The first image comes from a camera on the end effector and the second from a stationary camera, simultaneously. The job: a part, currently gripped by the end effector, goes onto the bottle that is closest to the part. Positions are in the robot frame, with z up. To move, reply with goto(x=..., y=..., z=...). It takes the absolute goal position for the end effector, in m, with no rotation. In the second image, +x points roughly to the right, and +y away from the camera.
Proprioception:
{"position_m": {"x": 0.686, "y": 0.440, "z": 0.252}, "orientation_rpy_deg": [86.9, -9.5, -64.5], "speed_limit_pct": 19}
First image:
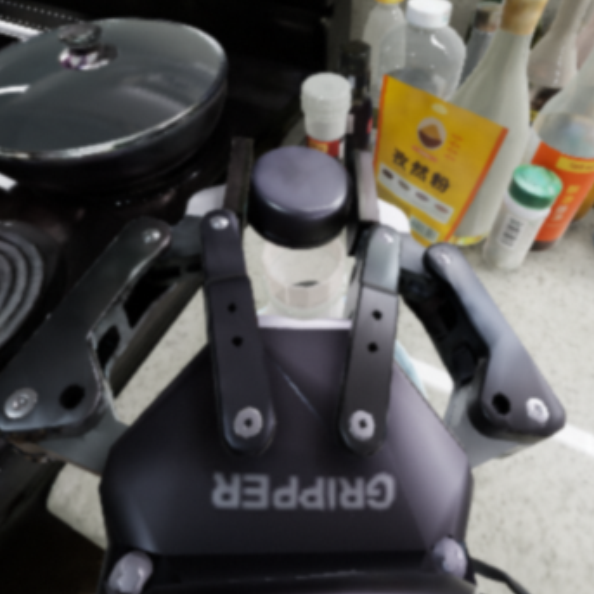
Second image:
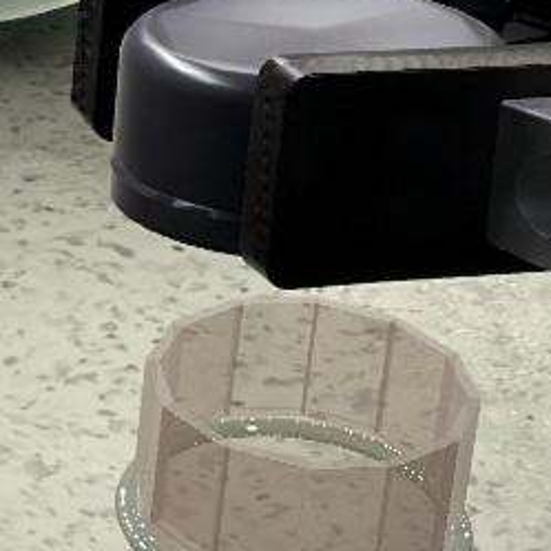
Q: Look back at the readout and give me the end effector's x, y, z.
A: {"x": 0.686, "y": 0.440, "z": 0.252}

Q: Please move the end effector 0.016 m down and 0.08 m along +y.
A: goto(x=0.686, y=0.520, z=0.236)

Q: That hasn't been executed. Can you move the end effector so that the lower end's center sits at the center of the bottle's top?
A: goto(x=0.689, y=0.444, z=0.228)

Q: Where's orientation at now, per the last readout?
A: [86.9, -9.5, -64.5]
